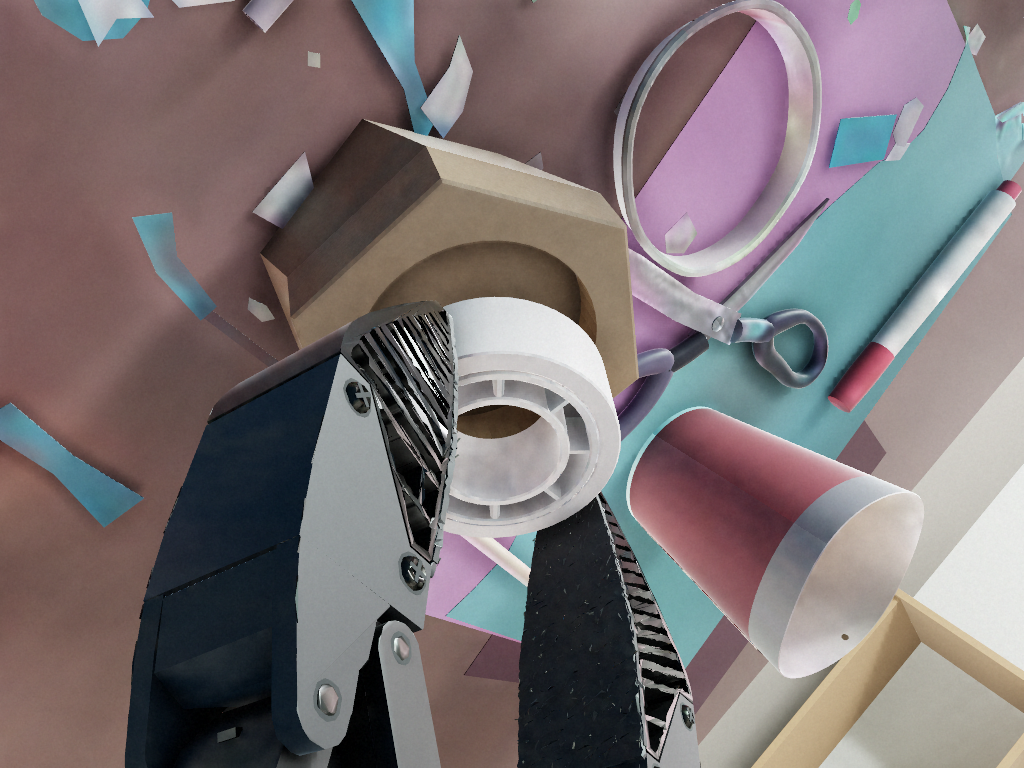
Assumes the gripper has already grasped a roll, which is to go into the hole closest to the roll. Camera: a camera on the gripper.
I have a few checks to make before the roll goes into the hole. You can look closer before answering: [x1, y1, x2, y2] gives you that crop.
[220, 120, 690, 590]
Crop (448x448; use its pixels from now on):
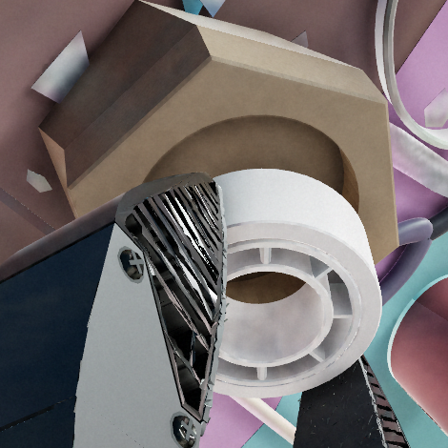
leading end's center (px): [259, 261]
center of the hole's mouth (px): [248, 220]
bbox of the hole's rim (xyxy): [130, 115, 358, 310]
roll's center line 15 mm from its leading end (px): [262, 302]
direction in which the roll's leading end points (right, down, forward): [-0.07, -0.61, 0.79]
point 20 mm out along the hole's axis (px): [267, 269]
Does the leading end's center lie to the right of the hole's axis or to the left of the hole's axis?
left
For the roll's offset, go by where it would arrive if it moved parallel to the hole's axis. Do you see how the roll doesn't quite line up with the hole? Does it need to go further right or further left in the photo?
It needs to go further right.
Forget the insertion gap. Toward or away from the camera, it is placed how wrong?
Too far away from the camera
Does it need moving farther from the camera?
No.
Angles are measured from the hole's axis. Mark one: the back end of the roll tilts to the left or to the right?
left
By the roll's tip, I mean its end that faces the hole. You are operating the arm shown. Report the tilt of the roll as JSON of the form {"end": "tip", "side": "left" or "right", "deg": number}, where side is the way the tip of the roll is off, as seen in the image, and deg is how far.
{"end": "tip", "side": "right", "deg": 10}
